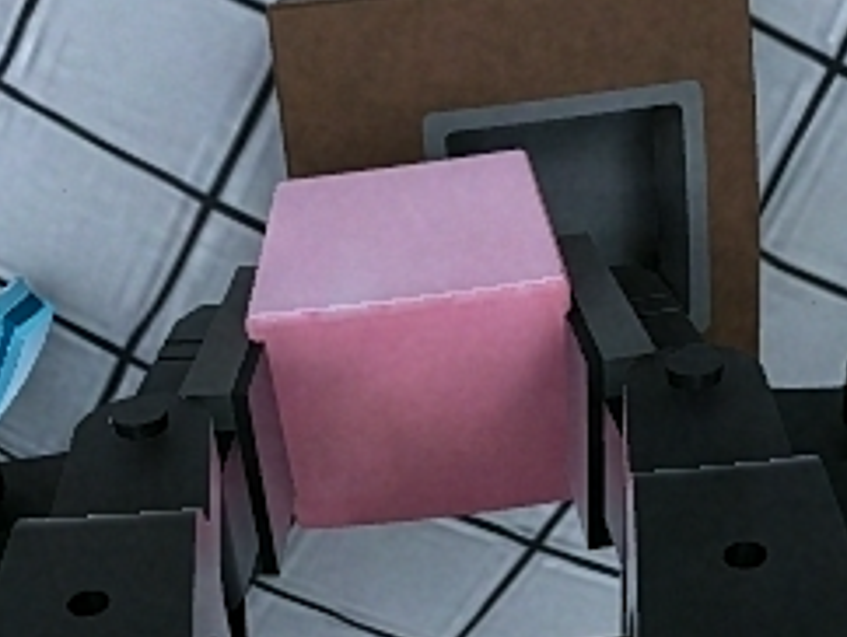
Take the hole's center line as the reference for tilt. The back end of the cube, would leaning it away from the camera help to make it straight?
No

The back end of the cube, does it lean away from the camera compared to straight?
Yes

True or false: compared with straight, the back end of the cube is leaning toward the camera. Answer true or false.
false

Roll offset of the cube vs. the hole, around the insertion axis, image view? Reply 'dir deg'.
ccw 2

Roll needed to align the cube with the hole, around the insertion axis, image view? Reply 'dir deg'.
cw 2

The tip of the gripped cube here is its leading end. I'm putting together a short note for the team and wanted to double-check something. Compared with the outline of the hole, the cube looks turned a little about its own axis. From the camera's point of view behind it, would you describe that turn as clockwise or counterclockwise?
Counterclockwise

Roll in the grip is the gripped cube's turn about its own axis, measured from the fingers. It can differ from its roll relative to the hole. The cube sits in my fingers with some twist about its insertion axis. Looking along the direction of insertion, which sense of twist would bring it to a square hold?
Clockwise

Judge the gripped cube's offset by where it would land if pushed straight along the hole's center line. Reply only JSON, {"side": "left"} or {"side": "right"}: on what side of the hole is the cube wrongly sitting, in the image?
{"side": "left"}

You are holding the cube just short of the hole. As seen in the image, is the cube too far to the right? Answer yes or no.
No

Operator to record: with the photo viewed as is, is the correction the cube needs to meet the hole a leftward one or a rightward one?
Rightward
